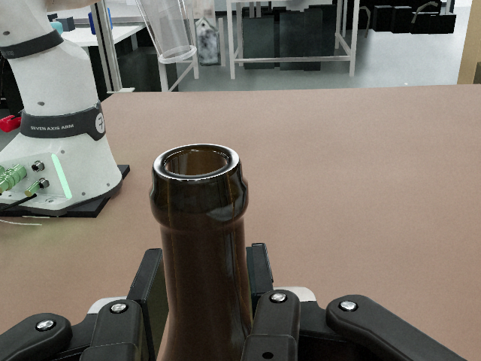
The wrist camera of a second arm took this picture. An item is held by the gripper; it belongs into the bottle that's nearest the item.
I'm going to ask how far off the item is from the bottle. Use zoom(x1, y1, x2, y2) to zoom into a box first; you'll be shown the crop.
zoom(70, 0, 330, 260)
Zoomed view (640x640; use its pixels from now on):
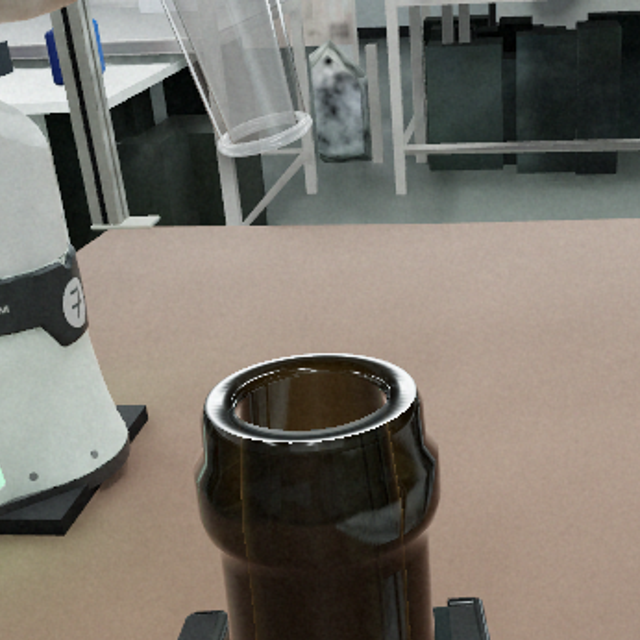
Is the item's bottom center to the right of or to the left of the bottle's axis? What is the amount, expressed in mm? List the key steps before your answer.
Bottom at (266, 139), bottle at (311, 395)
Gap along the axis ≈ 30.9 mm
Pushed straight in, it lands at (292, 366)
Its miss has a component of 16.1 px left
Scale that way ≈ 7.46 px/mm
Offset = 16.1 / 7.46 = 2.2 mm
=> Left, 2.2 mm
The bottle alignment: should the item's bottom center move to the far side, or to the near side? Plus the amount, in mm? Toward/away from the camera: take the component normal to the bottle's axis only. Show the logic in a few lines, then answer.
Bottom at (266, 139), bottle at (311, 395)
Gap along the axis ≈ 30.9 mm
Pushed straight in, it lands at (292, 366)
Its miss has a component of 30.6 px to the far side
Scale that way ≈ 2.95 px/mm
Offset = 30.6 / 2.95 = 10.4 mm
=> Near side, 10.4 mm
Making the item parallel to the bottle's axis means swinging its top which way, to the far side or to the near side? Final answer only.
Far side
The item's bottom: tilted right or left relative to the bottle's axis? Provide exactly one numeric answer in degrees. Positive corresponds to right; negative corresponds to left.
12
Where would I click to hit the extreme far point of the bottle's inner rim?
(307, 365)
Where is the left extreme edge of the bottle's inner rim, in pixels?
(233, 402)
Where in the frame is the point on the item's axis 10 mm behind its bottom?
(240, 60)
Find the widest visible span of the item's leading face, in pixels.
98 px
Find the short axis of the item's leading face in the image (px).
26 px
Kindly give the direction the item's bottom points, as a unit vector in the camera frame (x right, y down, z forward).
[0.24, 0.81, 0.53]
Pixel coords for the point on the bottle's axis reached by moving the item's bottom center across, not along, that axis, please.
(286, 155)
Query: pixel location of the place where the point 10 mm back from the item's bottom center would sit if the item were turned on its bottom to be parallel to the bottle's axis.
(257, 56)
